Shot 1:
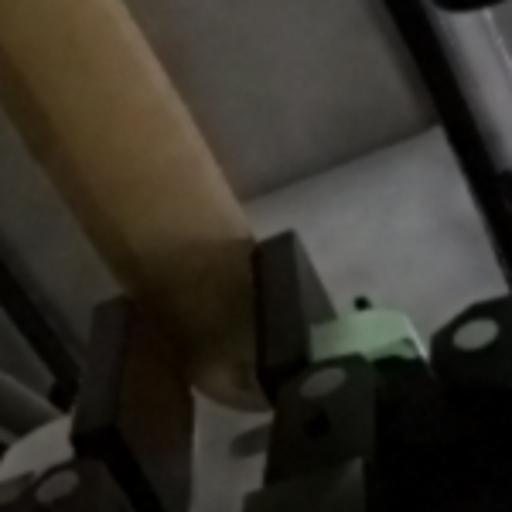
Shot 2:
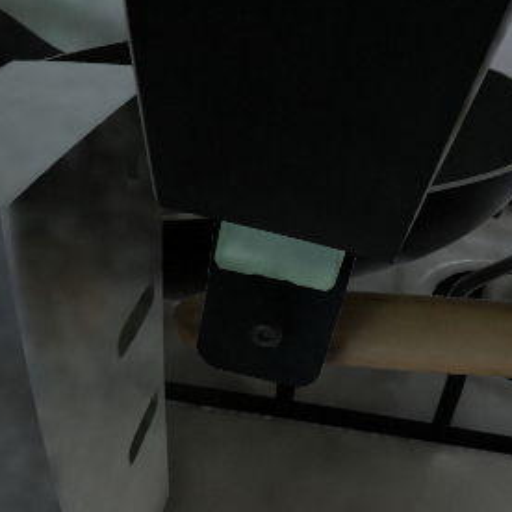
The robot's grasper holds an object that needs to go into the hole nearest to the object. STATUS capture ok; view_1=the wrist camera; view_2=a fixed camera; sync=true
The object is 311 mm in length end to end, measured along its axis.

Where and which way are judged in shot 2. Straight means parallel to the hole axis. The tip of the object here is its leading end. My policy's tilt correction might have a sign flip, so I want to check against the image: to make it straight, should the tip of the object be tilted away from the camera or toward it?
The tip should be tilted toward the camera.
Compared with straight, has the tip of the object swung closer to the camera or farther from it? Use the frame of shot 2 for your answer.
farther
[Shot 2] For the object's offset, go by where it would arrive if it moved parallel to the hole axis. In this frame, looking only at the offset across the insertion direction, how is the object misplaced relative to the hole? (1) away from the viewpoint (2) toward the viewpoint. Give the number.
2
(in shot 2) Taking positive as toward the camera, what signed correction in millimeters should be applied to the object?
-1 mm
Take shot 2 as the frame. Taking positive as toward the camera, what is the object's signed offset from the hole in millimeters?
+1 mm
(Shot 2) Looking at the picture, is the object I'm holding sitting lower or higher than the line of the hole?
higher
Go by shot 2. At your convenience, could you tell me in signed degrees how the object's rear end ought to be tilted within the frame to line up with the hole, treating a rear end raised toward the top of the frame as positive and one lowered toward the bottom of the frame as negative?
-8°
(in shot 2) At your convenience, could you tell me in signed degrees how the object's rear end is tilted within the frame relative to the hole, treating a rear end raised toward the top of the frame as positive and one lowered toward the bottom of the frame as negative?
+8°
